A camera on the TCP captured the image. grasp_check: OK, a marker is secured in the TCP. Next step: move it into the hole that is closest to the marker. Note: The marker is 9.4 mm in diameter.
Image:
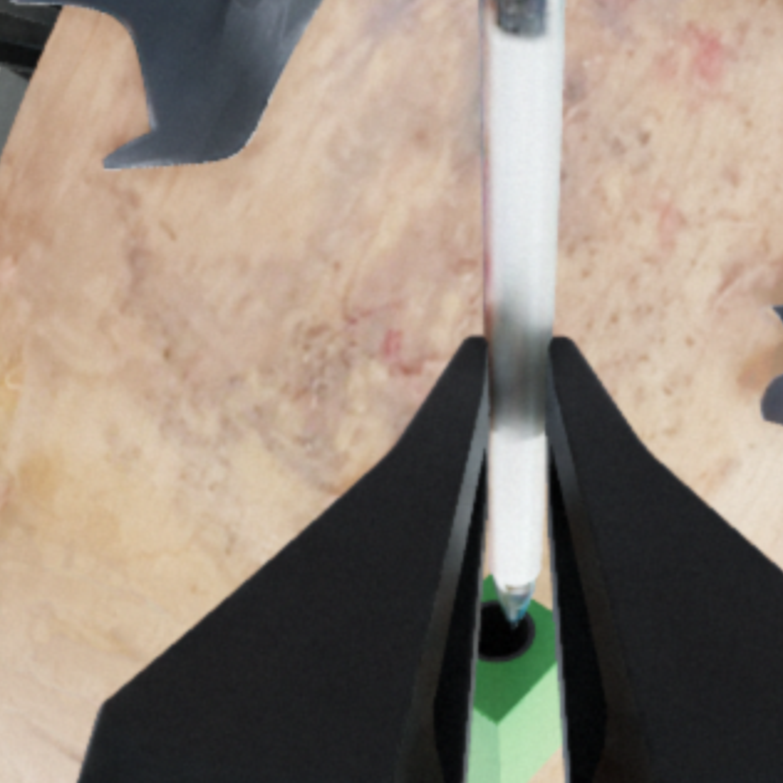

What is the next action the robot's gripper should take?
Swing the marker's rear end 4° away from the viewer, pivoting on its leading end. Move the marker 3.5 mm to the left. Then push it straight in.
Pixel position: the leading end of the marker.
[513, 628]
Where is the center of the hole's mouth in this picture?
[496, 630]
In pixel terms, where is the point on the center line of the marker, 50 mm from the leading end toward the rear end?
[516, 480]
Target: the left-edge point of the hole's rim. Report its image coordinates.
[464, 630]
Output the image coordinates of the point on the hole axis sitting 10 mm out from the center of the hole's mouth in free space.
[495, 604]
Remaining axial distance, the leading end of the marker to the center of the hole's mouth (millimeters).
1.1 mm
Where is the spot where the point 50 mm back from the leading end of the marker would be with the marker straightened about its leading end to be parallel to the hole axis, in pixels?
[513, 465]
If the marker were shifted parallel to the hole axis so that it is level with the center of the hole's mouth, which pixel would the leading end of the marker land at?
[513, 631]
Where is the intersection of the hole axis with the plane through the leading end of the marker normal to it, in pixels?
[496, 628]
